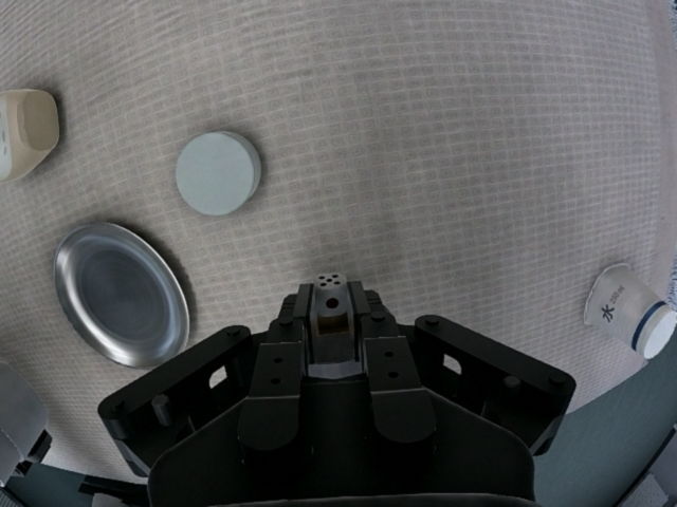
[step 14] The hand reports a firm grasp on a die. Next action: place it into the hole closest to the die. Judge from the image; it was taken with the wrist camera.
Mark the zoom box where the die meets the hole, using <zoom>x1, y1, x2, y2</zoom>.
<zoom>300, 260, 410, 370</zoom>
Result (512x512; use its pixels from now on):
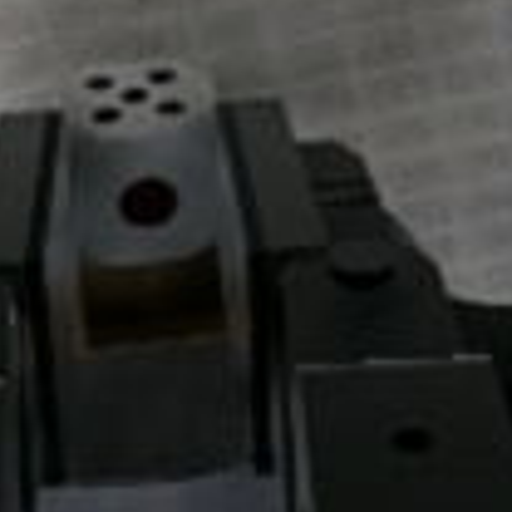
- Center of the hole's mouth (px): (150, 297)
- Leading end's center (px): (143, 224)
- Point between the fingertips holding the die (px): (146, 220)
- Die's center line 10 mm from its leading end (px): (138, 147)
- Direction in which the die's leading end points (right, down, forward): [0.04, 0.90, 0.43]
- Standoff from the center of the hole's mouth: 15 mm
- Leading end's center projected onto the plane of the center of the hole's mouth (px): (161, 332)
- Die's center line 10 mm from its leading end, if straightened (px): (130, 145)
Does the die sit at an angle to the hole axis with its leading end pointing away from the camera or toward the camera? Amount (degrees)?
4 deg away
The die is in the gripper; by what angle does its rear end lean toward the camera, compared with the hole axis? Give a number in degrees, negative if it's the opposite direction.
4
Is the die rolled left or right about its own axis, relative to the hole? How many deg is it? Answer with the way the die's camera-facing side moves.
6 deg right
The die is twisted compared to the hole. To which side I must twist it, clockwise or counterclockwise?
Clockwise
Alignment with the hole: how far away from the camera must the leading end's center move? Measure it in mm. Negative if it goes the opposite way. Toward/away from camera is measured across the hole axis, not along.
8
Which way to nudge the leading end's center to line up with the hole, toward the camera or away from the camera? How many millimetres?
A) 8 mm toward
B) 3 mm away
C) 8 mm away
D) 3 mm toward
C
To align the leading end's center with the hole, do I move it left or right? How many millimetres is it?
1 mm left
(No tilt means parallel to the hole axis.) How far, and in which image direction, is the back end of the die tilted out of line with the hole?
5° to the right
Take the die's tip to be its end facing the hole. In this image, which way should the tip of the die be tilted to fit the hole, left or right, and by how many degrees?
Right, 5 degrees
